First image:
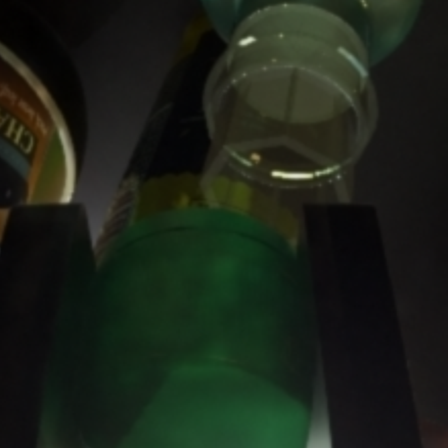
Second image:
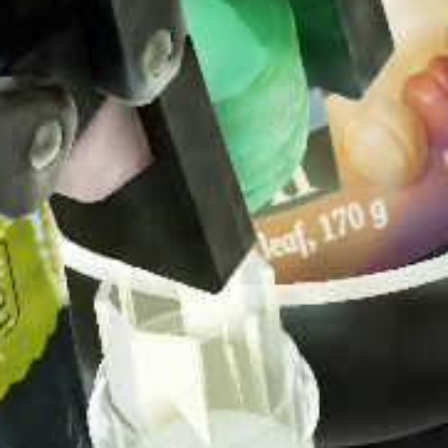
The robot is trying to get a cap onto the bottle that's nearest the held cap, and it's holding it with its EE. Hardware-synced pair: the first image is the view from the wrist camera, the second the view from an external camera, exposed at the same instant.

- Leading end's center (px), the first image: (200, 291)
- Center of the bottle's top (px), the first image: (275, 196)
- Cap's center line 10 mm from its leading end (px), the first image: (197, 358)
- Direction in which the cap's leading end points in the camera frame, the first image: [0.05, -0.68, 0.73]
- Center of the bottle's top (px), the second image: (183, 285)
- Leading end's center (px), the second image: (198, 136)
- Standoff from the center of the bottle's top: 17 mm
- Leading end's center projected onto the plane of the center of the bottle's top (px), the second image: (215, 249)
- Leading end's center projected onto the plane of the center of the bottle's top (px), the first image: (226, 190)

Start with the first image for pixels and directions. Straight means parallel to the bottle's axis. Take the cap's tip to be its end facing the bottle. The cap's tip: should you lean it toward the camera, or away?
toward

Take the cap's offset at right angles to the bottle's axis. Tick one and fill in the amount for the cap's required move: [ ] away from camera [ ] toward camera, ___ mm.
Toward camera, 1 mm

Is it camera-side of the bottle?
No.

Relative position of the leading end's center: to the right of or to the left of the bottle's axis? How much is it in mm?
Left, 6 mm

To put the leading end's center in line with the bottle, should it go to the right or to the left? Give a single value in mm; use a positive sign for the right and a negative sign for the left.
6

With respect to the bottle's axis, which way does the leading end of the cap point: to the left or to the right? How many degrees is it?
Left, 8.8 degrees

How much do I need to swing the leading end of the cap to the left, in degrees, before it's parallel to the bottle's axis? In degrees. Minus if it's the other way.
-8.8

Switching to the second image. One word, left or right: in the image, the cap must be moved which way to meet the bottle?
left
